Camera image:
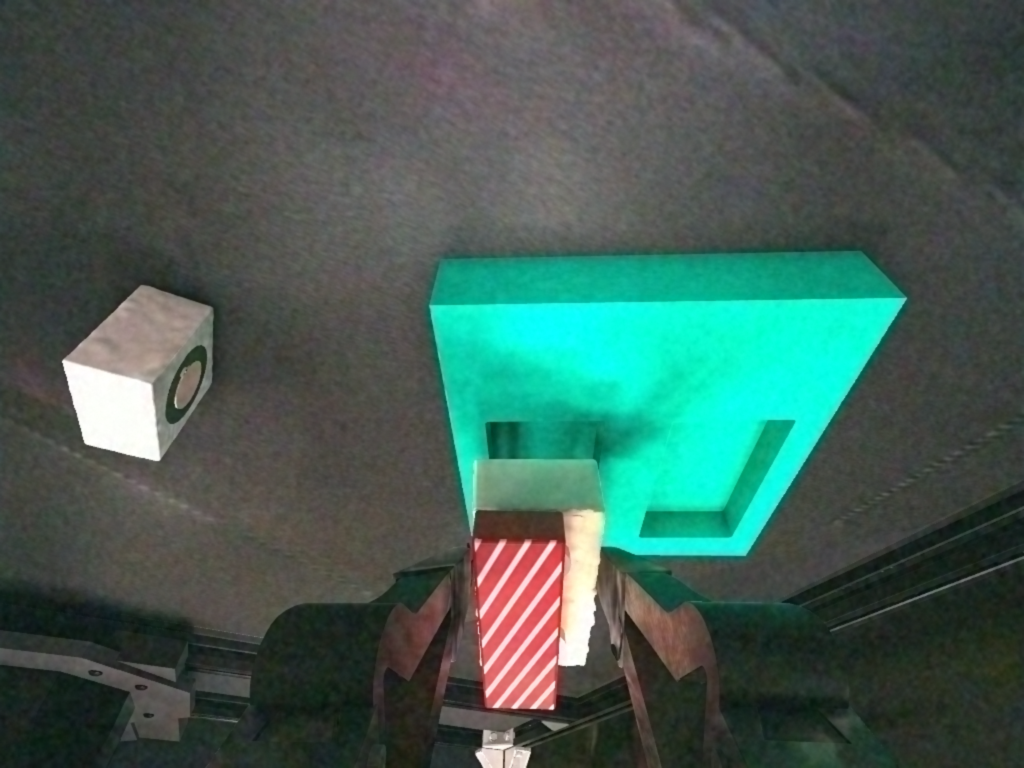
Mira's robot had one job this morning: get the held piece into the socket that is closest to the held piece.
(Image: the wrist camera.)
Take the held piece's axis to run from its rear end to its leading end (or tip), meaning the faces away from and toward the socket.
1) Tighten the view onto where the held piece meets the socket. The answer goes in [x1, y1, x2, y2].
[320, 320, 720, 720]
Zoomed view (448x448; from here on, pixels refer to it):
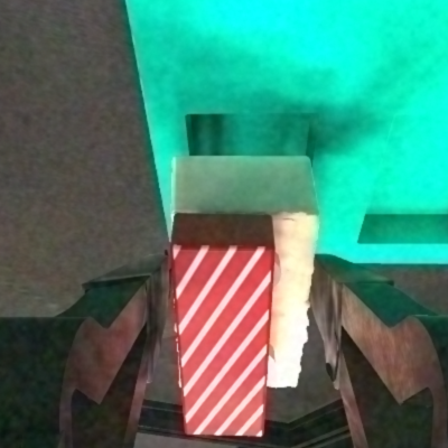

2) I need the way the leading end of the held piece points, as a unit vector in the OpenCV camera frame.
[0.03, -0.51, 0.86]

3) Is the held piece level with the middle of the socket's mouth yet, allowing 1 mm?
No

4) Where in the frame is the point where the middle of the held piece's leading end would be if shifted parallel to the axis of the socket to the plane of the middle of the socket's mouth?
(238, 181)

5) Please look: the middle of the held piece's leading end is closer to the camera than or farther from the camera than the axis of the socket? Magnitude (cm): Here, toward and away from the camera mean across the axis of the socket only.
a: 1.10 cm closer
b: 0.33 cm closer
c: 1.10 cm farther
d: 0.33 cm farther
b

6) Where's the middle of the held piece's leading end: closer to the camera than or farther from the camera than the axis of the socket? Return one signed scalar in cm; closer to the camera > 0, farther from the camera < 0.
0.33

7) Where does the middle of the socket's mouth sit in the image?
(250, 187)

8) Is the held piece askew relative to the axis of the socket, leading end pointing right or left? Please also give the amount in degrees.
0°

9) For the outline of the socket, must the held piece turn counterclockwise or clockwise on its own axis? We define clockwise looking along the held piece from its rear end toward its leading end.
Counterclockwise

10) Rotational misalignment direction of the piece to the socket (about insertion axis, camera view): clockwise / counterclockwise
clockwise

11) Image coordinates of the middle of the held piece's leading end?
(238, 247)

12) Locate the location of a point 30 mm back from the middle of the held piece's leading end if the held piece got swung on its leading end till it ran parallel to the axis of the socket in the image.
(239, 356)

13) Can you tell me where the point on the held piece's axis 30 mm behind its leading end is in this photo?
(240, 342)

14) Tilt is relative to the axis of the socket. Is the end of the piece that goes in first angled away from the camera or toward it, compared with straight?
away

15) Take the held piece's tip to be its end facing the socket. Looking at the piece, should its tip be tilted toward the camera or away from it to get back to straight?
toward

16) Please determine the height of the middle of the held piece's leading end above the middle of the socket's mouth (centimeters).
2.29 cm

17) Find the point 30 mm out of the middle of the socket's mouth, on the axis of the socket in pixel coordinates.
(253, 275)

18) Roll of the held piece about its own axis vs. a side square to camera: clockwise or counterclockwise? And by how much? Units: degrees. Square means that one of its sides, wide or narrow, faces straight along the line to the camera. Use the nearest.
Clockwise, 2°
